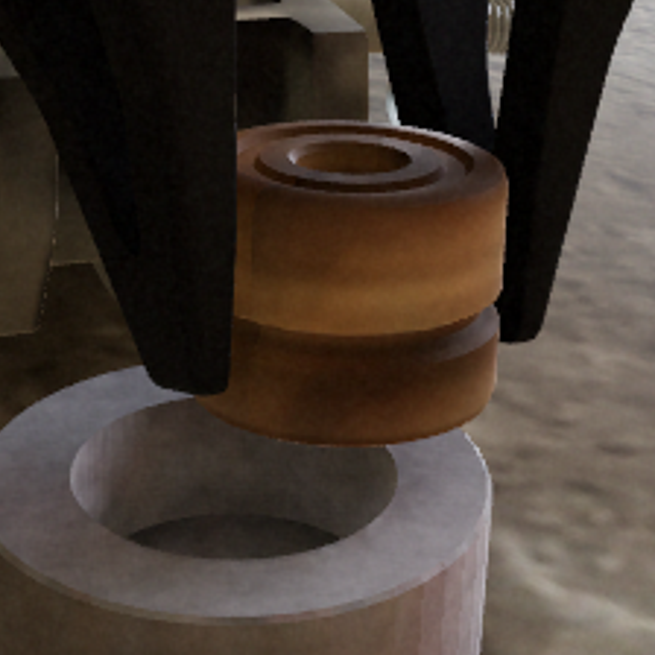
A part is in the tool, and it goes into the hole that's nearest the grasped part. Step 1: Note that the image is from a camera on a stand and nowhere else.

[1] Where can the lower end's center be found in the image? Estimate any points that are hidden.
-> (341, 389)
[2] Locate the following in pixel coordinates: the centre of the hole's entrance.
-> (235, 470)
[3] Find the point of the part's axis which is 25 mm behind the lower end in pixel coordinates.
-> (349, 168)
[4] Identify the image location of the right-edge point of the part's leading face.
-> (492, 392)
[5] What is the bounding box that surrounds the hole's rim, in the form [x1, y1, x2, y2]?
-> [70, 394, 396, 559]
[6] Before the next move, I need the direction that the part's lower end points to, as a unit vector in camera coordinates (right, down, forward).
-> [-0.05, 0.97, 0.26]
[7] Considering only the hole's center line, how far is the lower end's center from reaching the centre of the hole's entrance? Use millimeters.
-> 7.2 mm
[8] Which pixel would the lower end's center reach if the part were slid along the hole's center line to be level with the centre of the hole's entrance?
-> (338, 447)
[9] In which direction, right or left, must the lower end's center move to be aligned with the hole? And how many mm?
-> Left, 11.0 mm
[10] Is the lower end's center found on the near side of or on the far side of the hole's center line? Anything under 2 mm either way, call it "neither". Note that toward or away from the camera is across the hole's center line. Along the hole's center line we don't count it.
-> Far side
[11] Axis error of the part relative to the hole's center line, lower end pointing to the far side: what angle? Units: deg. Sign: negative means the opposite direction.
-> -5
